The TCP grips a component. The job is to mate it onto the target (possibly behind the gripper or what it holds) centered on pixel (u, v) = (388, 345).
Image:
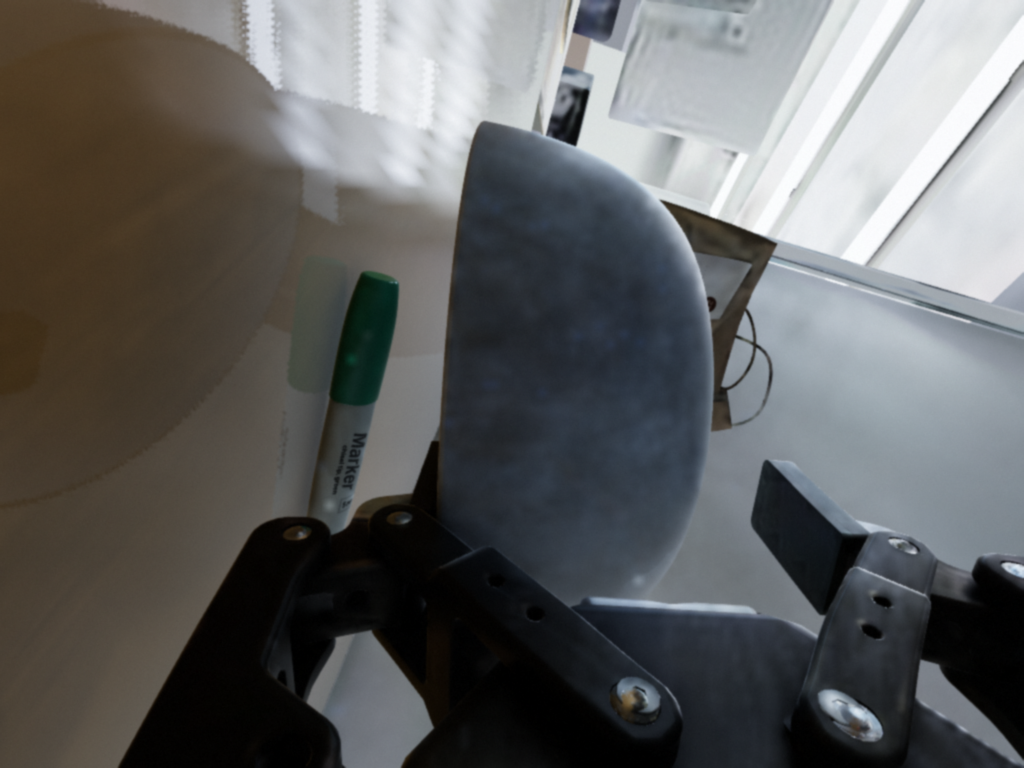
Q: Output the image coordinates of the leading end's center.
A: (471, 391)
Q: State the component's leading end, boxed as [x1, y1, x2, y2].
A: [432, 120, 490, 662]
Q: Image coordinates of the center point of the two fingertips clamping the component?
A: (601, 464)
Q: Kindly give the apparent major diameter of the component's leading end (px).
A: 543 px
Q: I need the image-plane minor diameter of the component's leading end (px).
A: 44 px
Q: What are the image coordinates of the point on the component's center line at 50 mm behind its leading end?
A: (610, 401)
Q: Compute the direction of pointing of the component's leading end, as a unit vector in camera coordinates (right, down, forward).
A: [-1.00, -0.07, 0.00]
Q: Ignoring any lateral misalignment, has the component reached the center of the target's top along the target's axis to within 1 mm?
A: No
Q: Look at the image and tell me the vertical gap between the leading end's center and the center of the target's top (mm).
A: 40.2 mm
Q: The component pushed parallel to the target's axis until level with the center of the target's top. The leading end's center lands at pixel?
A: (364, 359)
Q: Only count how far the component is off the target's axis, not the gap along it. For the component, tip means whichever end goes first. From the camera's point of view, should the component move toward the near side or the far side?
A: Toward the far side.
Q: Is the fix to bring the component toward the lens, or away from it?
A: Away from the lens, 28.5 mm.
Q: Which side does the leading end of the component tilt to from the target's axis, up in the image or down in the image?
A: Down
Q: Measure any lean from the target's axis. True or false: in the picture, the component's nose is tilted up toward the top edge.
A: False
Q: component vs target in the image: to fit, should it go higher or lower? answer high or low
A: high
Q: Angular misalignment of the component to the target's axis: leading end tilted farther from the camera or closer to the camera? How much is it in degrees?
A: 0°
